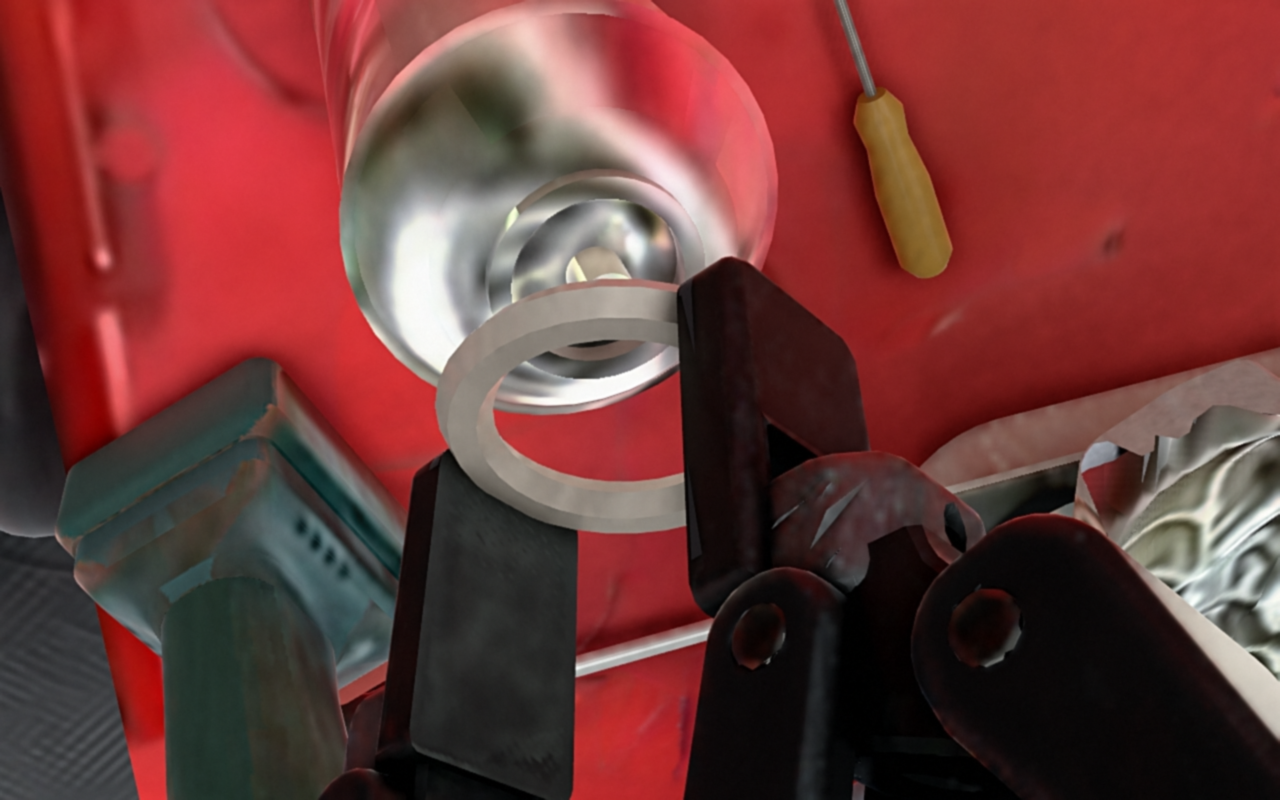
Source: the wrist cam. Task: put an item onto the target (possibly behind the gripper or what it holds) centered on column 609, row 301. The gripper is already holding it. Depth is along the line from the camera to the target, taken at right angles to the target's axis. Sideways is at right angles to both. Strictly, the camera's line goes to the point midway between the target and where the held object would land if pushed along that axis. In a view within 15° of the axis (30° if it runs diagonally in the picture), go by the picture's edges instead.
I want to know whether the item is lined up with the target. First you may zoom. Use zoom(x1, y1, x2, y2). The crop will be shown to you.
zoom(380, 220, 910, 750)
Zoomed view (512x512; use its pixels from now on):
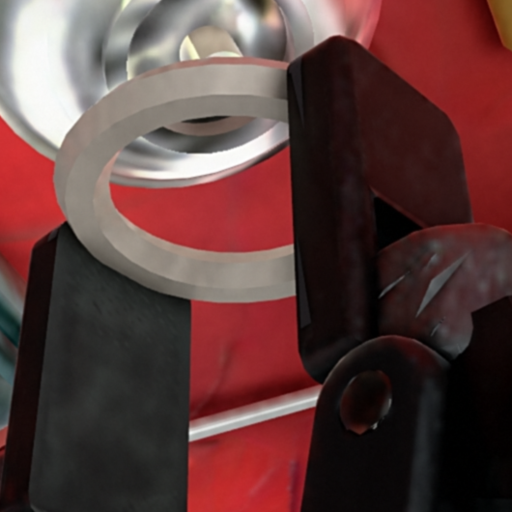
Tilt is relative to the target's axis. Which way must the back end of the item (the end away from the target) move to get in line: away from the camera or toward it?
Toward it
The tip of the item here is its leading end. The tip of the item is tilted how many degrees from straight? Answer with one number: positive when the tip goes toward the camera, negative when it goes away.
+12°
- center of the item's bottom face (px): (232, 173)
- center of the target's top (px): (221, 78)
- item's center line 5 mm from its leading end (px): (232, 206)
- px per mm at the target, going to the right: 7.4
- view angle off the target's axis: 30°
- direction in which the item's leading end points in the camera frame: [0.00, -0.76, 0.64]
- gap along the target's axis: 23.6 mm
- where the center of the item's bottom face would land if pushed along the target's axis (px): (189, 83)
